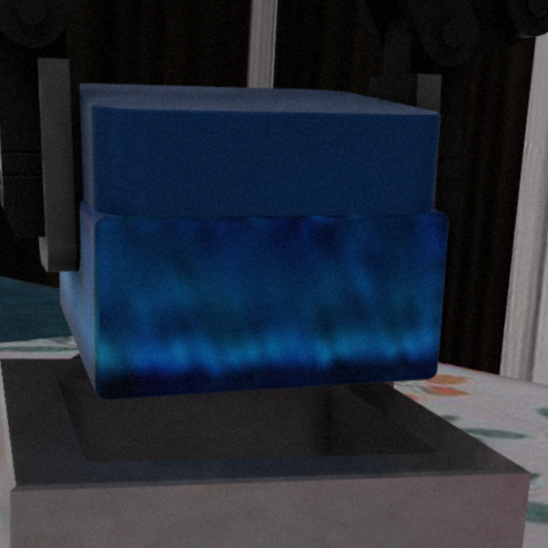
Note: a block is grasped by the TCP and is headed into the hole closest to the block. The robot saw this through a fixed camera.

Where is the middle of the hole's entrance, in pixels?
[231, 412]

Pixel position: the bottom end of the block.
[234, 342]

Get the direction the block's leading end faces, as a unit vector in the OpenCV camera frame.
[-0.05, 0.94, 0.33]

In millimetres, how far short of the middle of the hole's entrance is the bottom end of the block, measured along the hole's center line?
15 mm

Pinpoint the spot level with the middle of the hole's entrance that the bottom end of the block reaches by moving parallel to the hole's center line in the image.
[231, 411]

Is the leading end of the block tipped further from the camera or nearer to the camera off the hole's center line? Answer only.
further

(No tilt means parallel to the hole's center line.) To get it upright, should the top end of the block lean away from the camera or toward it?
away

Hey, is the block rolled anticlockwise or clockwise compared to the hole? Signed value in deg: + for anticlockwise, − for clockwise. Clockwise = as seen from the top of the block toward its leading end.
1

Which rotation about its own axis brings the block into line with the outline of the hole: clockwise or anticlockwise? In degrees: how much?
1° clockwise

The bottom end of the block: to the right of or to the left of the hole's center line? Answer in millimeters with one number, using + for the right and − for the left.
0

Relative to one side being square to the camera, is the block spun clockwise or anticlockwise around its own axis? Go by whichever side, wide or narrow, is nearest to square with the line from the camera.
anticlockwise

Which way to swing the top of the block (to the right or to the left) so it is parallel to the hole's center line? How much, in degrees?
2° right

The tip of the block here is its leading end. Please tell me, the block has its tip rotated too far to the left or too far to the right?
Too far to the right.
